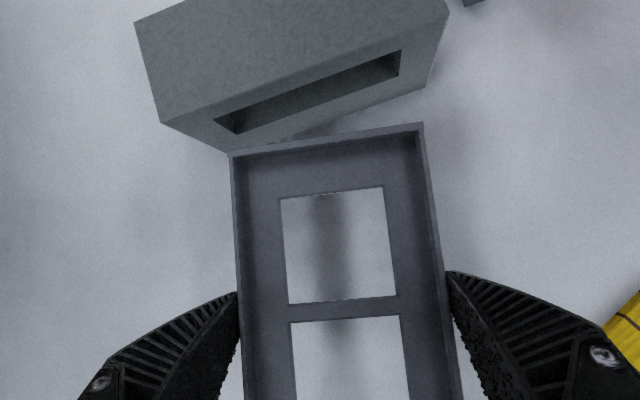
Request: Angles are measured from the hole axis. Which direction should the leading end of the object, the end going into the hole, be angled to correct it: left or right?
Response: left

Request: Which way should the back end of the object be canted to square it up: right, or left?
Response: It should be canted right.

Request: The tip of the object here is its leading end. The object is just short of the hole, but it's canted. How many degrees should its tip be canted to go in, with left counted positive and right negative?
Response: +11°

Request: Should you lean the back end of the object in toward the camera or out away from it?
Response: away
